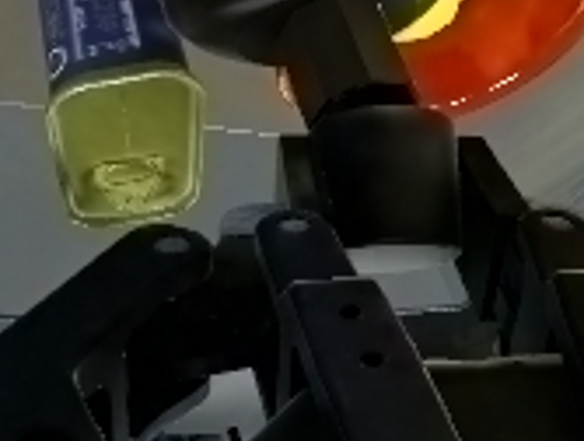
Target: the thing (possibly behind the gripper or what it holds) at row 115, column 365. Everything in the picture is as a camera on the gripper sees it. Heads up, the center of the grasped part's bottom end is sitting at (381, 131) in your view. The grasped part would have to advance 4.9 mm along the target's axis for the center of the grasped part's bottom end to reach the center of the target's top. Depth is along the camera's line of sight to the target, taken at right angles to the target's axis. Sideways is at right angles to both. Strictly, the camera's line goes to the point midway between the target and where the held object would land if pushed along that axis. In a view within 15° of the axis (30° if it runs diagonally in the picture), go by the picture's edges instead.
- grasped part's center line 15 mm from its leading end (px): (384, 203)
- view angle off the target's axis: 61°
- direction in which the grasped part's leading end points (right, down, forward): [0.03, -0.91, 0.41]
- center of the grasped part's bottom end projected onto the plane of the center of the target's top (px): (373, 111)
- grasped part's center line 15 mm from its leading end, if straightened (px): (406, 194)
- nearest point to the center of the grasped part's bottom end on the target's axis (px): (373, 134)
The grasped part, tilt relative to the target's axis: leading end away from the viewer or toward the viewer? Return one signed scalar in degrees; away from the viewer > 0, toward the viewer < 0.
-7
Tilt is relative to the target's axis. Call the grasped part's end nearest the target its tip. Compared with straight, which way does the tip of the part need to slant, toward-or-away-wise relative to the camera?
Away from the camera
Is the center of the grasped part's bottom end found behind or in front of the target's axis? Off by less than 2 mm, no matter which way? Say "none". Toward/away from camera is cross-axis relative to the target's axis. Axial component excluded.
none
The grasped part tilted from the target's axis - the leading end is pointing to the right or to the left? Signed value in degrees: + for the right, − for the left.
18
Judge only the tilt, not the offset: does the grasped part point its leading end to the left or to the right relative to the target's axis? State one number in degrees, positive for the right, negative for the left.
18
